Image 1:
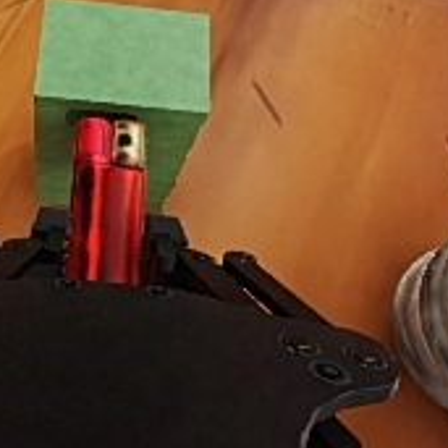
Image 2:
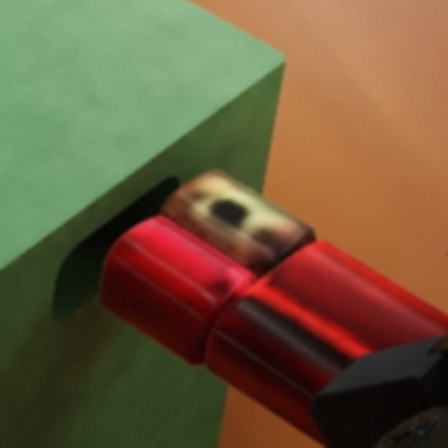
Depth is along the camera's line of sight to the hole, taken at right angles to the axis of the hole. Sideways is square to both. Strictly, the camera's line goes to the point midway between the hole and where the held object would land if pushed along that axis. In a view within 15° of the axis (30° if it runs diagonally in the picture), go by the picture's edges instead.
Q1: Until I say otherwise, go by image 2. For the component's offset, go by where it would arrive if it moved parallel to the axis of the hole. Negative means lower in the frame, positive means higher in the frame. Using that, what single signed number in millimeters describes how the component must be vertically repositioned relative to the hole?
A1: -4 mm
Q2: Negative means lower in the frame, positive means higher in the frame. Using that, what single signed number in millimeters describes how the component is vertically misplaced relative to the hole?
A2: +4 mm
